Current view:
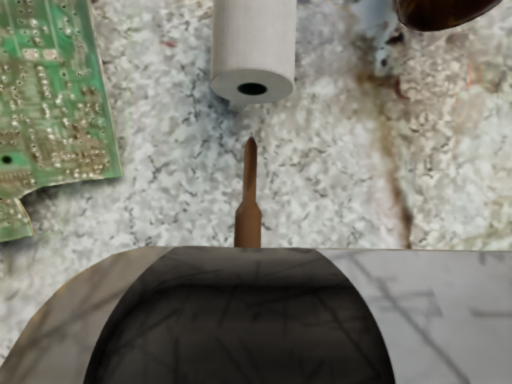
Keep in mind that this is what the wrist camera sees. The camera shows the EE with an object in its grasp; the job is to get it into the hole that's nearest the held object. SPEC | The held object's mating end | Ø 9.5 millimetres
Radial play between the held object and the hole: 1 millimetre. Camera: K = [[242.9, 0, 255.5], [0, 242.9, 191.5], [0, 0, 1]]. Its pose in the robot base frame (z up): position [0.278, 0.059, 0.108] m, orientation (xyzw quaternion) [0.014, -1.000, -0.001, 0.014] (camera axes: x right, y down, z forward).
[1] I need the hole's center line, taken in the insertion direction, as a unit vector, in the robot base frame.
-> [0.00, -1.00, 0.00]
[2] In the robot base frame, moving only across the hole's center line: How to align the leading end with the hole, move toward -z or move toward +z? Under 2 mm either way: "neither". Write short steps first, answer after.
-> Move to the right ≈ -0.2 mm, along [-1.00, 0.00, 0.00]
Move further from the camera ≈ 6.0 mm, along [0.00, 0.00, -1.00]
z: -0.2 × 0.0 + 6.0 × -1.0 = -6.0 mm
=> -z
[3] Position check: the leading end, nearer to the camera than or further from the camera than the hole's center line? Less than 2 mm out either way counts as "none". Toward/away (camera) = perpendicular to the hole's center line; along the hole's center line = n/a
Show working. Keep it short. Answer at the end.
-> Leading end at (251, 130), hole at (252, 89)
Gap along the axis ≈ 18.5 mm
Pushed straight in, it lands at (253, 82)
Its miss has a component of 6.4 px nearer to the camera
Scale that way ≈ 1.08 px/mm
Offset = 6.4 / 1.08 = 5.9 mm
=> Nearer
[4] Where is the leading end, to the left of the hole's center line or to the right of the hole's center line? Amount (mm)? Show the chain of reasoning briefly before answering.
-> Leading end at (251, 130), hole at (252, 89)
Gap along the axis ≈ 18.5 mm
Pushed straight in, it lands at (253, 82)
Its miss has a component of 0.5 px to the right
Scale that way ≈ 2.49 px/mm
Offset = 0.5 / 2.49 = 0.2 mm
=> Right, 0.2 mm
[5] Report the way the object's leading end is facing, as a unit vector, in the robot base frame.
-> [-0.01, -0.98, -0.21]
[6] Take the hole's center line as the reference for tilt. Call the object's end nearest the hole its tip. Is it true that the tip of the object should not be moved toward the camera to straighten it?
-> No
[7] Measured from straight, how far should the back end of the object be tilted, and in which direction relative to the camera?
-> 12°, away from the camera
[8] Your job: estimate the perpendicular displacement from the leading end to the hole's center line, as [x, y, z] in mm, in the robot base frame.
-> [0.2, 0.0, -6.0]
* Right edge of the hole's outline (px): (266, 89)
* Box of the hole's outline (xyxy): [238, 83, 266, 94]
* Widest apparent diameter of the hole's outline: 28 px
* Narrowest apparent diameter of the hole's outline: 12 px
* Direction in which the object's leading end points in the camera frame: [0.03, -0.98, 0.21]
